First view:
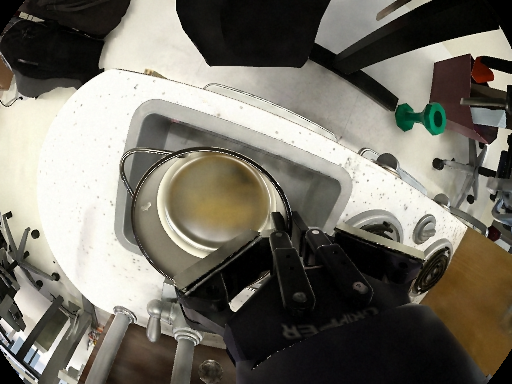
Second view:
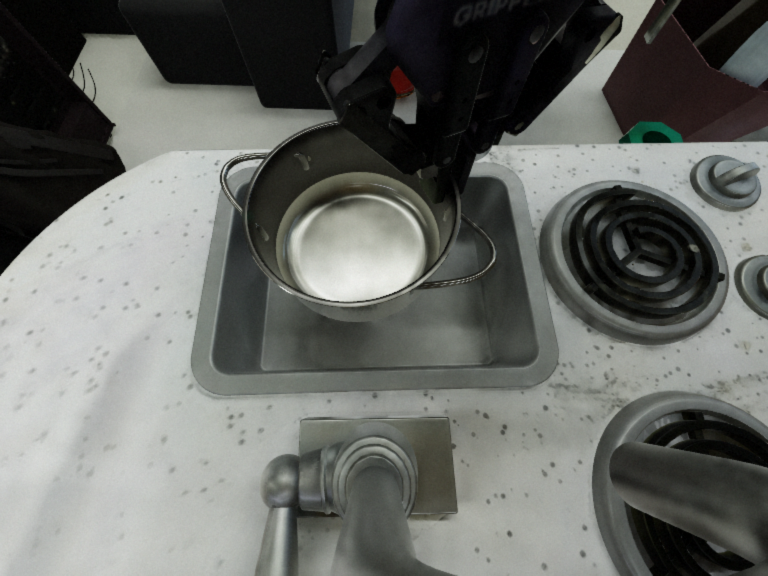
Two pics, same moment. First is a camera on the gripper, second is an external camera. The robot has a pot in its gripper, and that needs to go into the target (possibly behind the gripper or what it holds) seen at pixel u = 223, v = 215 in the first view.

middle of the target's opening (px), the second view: (373, 263)
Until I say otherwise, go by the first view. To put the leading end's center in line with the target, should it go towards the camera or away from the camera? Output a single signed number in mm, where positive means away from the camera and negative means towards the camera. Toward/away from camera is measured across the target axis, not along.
11.9
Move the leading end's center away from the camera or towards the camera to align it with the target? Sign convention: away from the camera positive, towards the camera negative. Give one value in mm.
11.9
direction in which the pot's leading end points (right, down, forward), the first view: [-0.06, -0.31, 0.95]
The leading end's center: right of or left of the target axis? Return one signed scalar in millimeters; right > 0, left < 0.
-9.3
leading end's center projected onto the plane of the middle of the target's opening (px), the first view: (217, 203)
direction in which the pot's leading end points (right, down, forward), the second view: [0.00, 0.34, 0.94]
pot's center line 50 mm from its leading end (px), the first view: (209, 227)
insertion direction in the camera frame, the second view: [-0.01, 0.35, 0.94]
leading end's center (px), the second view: (359, 249)
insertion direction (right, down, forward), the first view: [-0.07, -0.31, 0.95]
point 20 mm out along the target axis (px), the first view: (222, 224)
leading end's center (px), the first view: (216, 204)
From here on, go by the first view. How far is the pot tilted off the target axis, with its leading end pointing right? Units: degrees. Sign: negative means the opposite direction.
0
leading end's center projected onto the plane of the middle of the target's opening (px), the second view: (360, 251)
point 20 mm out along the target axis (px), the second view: (373, 251)
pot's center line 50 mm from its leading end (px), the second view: (354, 212)
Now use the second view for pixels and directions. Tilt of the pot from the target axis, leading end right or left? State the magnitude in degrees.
0°
